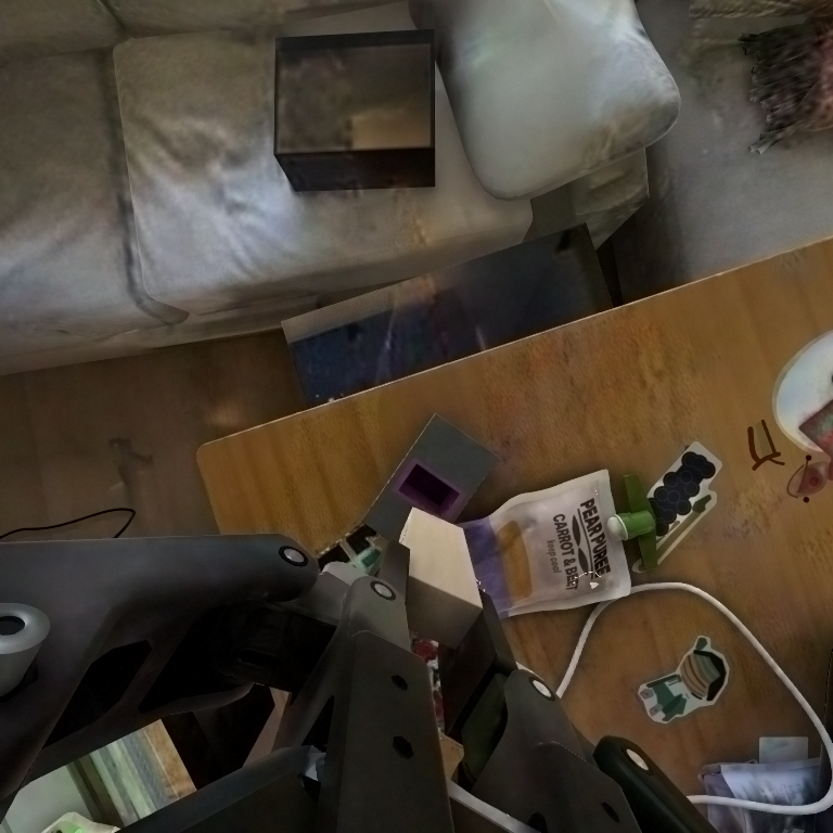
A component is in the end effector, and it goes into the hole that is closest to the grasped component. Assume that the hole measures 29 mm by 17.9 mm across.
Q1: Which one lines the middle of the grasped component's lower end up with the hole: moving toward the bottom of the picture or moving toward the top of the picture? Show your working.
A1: Leading end at [432, 531], hole at [429, 491]
Gap along the axis ≈ 40.4 mm
Pushed straight in, it lands at [431, 510]
Its miss has a component of 18.4 px toward the bottom of the picture
Scale that way ≈ 1.81 px/mm
Offset = 18.4 / 1.81 = 10.2 mm
Answer: up

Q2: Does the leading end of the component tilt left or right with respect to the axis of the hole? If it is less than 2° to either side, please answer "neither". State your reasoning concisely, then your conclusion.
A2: Leading end at [432, 531]
50 mm back along its center line: [431, 575]
If it were straight, that would be at [432, 574]
The difference has a component of 1.3 px left
At about 3.06 px/mm, that's 1.3 / 3.06 = 0.4 mm
Its back end leans asin(0.4 / 50) = 0° that way
Answer: neither

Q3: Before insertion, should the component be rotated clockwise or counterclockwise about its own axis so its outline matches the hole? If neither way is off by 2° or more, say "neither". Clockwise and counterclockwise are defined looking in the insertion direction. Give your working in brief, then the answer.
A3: Across its leading end, its midline runs from [406, 520] to [457, 542]
Matched to the hole, that would run from [409, 515] to [454, 547]
So it's rolled about 11° counterclockwise
Answer: clockwise

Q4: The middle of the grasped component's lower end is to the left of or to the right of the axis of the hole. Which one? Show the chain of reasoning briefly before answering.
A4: Leading end at [432, 531], hole at [429, 491]
Gap along the axis ≈ 40.4 mm
Pushed straight in, it lands at [431, 510]
Its miss has a component of 2.7 px right
Scale that way ≈ 1.82 px/mm
Offset = 2.7 / 1.82 = 1.5 mm
Answer: right

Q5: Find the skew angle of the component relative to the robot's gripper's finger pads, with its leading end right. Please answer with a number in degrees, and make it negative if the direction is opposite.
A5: 2

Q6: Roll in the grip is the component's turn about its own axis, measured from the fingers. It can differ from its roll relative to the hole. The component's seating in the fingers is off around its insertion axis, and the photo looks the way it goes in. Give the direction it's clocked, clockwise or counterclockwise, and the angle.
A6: counterclockwise, 8°

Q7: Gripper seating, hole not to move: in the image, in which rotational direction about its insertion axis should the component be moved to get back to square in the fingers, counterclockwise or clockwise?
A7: Clockwise

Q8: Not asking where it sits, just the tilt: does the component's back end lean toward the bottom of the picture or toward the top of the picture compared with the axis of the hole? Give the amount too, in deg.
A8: 0°

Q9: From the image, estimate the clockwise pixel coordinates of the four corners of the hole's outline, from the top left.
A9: [416, 463], [460, 493], [441, 520], [398, 490]

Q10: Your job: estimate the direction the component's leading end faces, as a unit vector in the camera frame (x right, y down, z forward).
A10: [0.04, -0.01, 1.00]

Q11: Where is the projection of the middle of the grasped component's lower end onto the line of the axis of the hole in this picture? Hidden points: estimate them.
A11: [428, 508]
